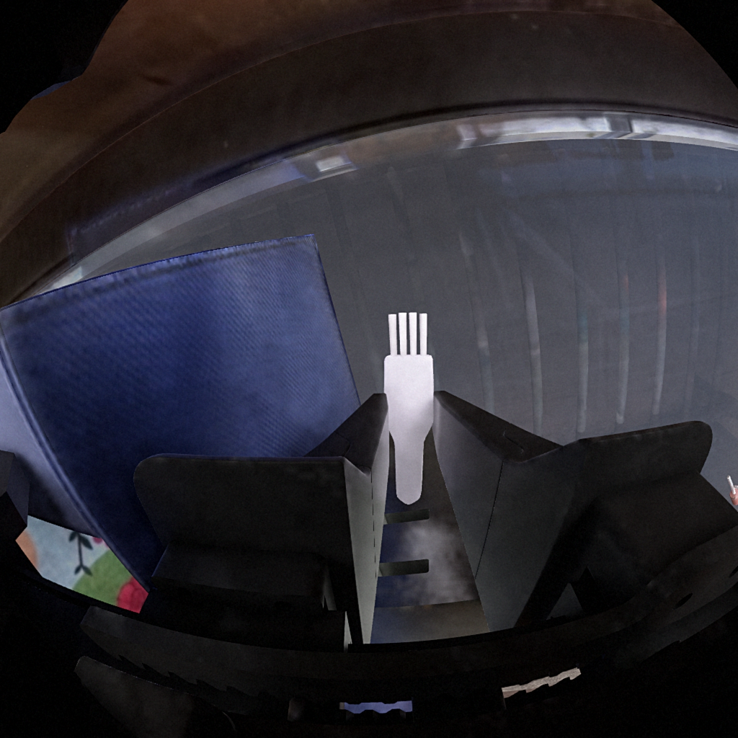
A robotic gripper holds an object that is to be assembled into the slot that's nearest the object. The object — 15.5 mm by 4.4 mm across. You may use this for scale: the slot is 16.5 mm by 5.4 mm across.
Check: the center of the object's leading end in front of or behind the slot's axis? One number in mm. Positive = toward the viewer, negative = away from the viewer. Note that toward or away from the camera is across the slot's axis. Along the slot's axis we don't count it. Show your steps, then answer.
Leading end at (408, 502), slot at (405, 516)
Gap along the axis ≈ 6.7 mm
Pushed straight in, it lands at (412, 515)
Its miss has a component of 0.8 px toward the viewer
Scale that way ≈ 1.93 px/mm
Offset = 0.8 / 1.93 = 0.4 mm
Answer: 0.4
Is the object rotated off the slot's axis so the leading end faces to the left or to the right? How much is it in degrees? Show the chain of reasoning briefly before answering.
Leading end at (408, 502)
50 mm back along its center line: (408, 353)
If it were straight, that would be at (371, 367)
The difference has a component of 41.7 px to the right
At about 3.47 px/mm, that's 41.7 / 3.47 = 12.0 mm
Its rear end leans asin(12.0 / 50) = 14° that way, so its leading end points to the left
Answer: 14° left
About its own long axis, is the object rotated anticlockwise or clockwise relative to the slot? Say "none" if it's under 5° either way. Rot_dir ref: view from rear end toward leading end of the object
none
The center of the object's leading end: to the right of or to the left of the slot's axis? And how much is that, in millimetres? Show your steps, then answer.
Leading end at (408, 502), slot at (405, 516)
Gap along the axis ≈ 6.7 mm
Pushed straight in, it lands at (412, 515)
Its miss has a component of 6.8 px to the right
Scale that way ≈ 2.87 px/mm
Offset = 6.8 / 2.87 = 2.4 mm
Answer: 2.4 mm right
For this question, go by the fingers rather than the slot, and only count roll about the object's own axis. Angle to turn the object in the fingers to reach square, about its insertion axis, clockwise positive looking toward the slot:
-11°
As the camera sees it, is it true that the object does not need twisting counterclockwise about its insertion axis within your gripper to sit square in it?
No
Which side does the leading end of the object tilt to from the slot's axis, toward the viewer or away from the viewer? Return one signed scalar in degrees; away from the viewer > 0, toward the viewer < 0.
-11
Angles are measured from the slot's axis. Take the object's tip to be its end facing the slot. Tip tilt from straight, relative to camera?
11° toward the camera.
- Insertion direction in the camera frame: [0.26, 0.91, 0.33]
